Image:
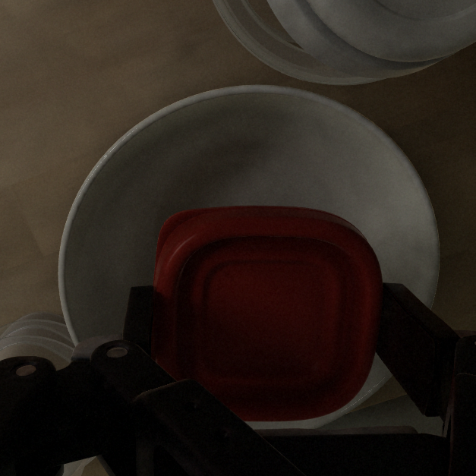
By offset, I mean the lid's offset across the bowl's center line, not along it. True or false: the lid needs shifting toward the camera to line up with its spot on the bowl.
False
